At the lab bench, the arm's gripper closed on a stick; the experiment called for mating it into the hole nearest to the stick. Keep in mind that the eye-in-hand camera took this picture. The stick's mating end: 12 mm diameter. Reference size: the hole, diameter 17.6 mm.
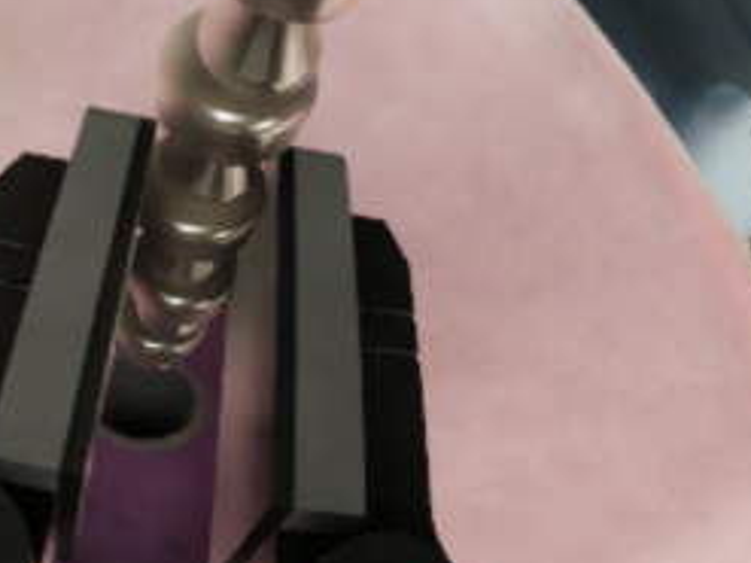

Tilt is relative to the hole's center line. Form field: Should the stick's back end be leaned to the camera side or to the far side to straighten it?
The back end should be leaned 31.2° to the far side.

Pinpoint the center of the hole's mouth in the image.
(140, 396)

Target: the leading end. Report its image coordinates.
(151, 346)

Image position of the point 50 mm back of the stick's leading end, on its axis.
(204, 176)

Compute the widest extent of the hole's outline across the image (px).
114 px

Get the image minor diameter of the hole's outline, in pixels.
80 px

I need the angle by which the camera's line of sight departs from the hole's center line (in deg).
45.2°

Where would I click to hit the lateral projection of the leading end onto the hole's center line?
(151, 347)

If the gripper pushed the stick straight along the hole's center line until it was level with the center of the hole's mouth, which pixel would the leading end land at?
(140, 395)
